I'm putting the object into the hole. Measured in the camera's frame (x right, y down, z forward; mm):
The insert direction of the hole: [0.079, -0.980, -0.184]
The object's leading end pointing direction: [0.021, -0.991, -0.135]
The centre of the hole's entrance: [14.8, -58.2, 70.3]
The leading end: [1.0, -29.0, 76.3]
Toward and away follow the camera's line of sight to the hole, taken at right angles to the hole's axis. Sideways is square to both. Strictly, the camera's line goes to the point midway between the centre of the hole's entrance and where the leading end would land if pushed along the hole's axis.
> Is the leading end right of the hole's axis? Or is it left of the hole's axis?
left
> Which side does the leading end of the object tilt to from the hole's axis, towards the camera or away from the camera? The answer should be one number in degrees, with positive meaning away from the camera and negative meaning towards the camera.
2.7
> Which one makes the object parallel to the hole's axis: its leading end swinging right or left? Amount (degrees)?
right, 3.5 deg
